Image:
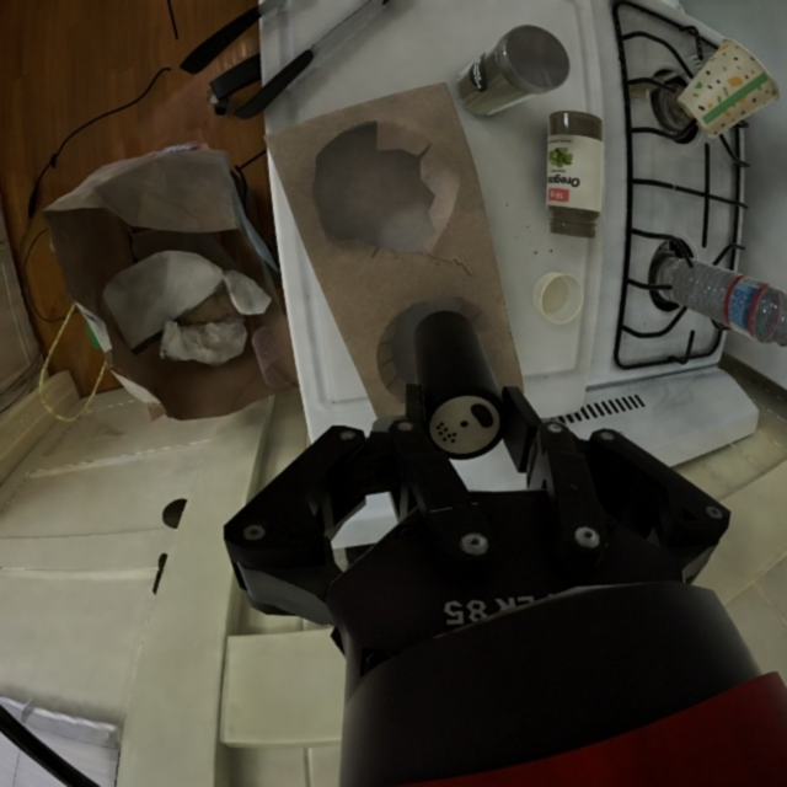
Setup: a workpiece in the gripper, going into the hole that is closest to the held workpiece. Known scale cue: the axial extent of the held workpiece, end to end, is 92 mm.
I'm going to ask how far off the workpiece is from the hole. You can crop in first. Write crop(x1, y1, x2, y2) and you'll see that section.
crop(310, 220, 570, 480)
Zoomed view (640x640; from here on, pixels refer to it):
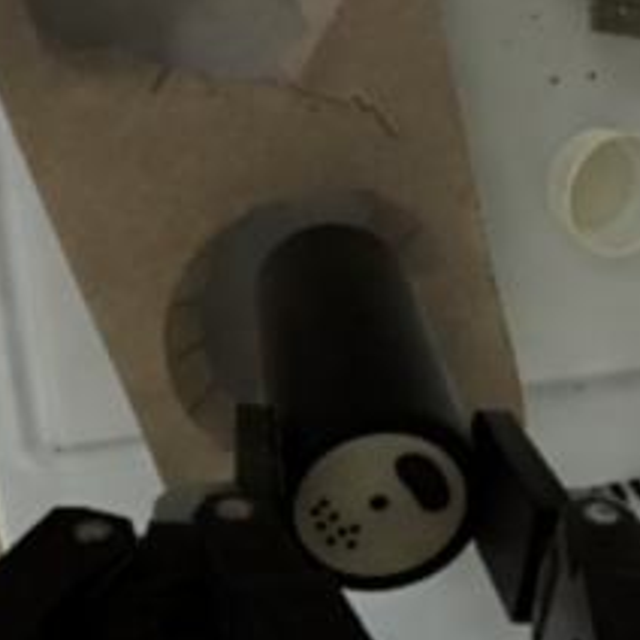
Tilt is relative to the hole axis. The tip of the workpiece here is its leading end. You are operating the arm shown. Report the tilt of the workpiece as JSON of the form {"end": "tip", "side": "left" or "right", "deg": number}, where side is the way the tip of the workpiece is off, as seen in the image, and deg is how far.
{"end": "tip", "side": "right", "deg": 10}
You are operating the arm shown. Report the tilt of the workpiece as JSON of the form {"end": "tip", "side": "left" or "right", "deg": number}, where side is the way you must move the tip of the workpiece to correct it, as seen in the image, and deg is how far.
{"end": "tip", "side": "left", "deg": 10}
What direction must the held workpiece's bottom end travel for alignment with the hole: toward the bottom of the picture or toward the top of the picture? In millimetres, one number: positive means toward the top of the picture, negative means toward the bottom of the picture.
-13
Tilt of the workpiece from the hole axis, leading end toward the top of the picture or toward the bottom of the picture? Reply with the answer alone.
Up
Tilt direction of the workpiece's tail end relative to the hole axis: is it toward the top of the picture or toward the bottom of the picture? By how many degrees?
3° down
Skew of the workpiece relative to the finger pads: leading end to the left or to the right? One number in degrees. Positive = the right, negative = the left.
0
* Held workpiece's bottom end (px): (331, 297)
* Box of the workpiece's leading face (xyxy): [251, 221, 410, 369]
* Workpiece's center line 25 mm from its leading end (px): (341, 340)
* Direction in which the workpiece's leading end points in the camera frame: [0.02, -0.51, 0.86]
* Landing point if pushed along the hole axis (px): (325, 289)
